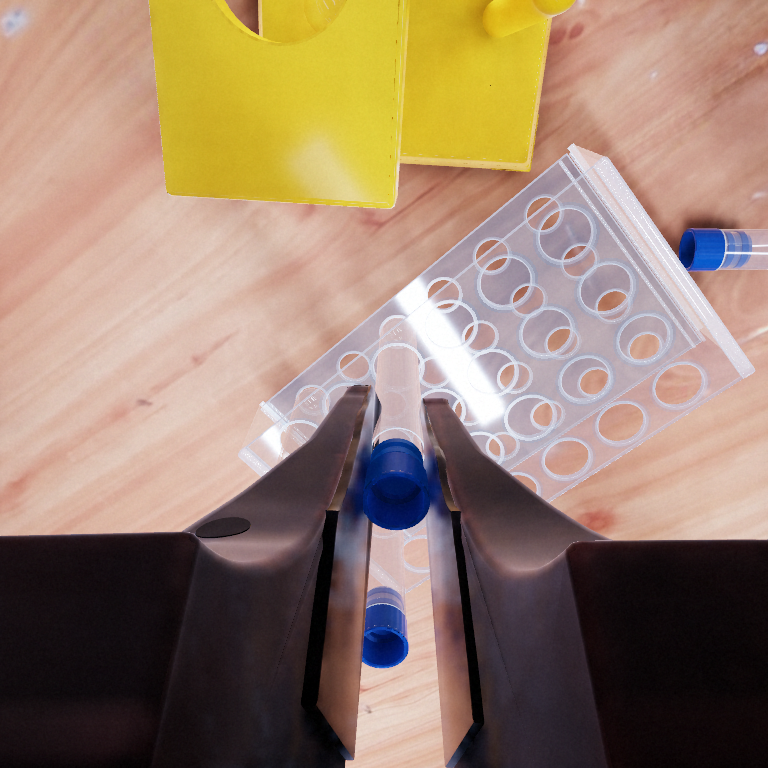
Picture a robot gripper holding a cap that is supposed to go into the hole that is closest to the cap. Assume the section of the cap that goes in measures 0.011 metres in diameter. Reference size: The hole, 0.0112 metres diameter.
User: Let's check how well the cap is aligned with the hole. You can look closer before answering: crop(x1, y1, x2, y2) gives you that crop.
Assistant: crop(330, 390, 470, 530)
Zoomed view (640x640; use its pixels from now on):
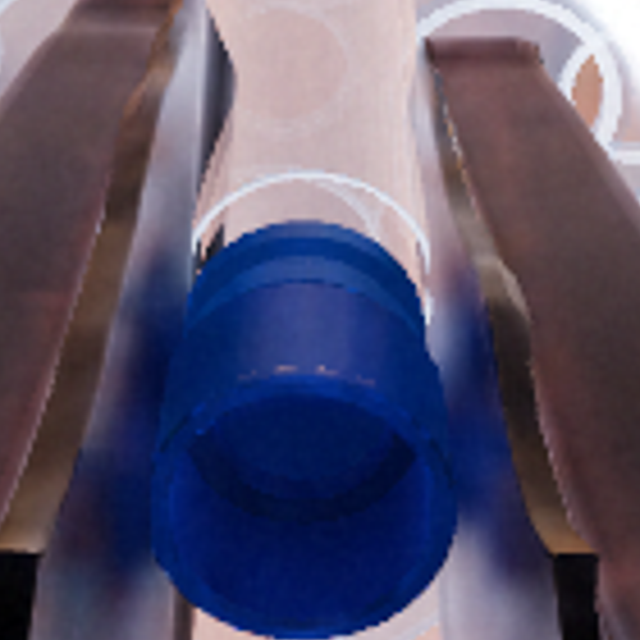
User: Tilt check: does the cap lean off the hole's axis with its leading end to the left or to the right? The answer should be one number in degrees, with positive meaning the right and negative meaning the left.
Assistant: 0
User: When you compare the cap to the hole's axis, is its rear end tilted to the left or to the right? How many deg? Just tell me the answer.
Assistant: 0°
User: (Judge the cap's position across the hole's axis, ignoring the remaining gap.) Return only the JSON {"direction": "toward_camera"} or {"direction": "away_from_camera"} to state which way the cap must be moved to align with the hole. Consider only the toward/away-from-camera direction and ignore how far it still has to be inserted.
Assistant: {"direction": "away_from_camera"}
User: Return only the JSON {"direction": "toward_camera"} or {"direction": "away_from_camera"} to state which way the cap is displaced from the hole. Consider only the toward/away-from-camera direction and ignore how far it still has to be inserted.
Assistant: {"direction": "toward_camera"}
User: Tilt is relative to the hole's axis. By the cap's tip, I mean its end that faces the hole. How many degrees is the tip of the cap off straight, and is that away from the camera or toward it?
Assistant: 3°, away from the camera
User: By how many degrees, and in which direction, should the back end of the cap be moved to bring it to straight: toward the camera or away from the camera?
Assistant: 3°, away from the camera
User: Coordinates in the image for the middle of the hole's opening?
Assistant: (308, 283)
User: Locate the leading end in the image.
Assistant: (304, 310)
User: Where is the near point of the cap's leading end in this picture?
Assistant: (306, 204)
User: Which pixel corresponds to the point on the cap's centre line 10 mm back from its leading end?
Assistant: (302, 426)
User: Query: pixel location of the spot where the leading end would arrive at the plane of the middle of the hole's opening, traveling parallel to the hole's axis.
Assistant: (305, 272)
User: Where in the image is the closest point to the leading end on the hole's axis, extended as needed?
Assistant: (307, 321)
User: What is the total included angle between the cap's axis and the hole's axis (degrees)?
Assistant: 3°
